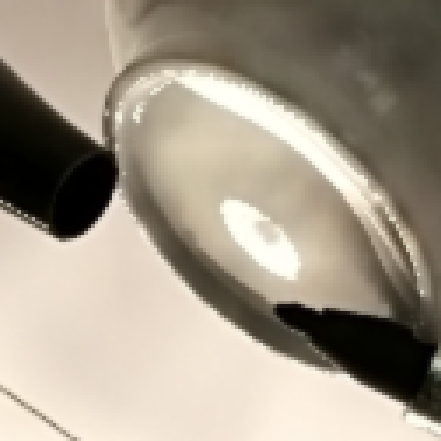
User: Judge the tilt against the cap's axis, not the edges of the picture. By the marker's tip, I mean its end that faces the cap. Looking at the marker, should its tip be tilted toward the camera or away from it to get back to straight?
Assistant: away

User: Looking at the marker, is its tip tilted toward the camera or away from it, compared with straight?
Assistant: toward

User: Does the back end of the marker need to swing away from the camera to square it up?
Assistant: No

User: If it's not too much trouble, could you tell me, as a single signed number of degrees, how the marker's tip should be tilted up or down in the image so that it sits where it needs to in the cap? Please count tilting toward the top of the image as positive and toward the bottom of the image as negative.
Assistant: +7°

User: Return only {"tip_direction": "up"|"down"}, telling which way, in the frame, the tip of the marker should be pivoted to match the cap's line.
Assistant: {"tip_direction": "up"}

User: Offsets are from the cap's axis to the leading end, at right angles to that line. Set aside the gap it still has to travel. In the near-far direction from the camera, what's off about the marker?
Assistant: It's too far from the camera.

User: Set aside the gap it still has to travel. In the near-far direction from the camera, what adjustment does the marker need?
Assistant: Move it nearer the camera.
